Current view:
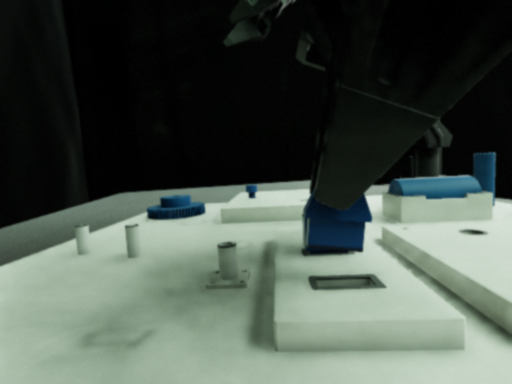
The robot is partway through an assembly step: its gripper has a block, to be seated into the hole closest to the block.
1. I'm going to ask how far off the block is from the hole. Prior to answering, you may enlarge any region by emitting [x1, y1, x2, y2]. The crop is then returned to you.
[240, 170, 390, 320]
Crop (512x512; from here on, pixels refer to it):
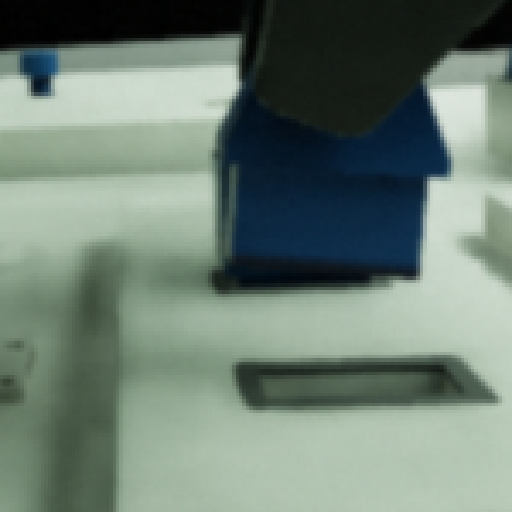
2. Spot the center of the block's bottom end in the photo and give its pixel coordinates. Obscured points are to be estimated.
[318, 264]
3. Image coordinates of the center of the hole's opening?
[357, 381]
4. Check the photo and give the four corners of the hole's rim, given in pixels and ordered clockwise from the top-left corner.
[255, 369], [443, 364], [467, 393], [265, 398]
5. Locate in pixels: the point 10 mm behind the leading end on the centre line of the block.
[325, 166]
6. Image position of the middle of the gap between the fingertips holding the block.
[304, 118]
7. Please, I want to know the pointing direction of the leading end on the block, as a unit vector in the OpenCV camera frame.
[-0.05, 0.99, 0.09]
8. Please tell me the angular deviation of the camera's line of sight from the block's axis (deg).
76°
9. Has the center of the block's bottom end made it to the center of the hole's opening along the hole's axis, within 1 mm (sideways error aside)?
no
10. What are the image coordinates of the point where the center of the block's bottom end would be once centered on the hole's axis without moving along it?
[353, 264]
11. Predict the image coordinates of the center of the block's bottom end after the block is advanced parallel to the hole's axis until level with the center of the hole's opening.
[322, 381]
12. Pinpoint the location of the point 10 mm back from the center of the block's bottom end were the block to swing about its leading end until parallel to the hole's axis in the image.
[314, 166]
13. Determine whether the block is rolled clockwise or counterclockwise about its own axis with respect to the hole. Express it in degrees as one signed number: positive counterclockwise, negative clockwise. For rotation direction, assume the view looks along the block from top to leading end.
-1
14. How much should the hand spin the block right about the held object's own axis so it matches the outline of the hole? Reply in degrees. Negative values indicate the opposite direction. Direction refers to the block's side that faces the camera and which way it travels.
+1
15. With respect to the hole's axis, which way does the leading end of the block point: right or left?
left
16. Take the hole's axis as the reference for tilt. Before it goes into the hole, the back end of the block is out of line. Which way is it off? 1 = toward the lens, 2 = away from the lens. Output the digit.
2
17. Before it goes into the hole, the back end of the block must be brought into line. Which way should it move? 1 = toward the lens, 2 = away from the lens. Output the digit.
1
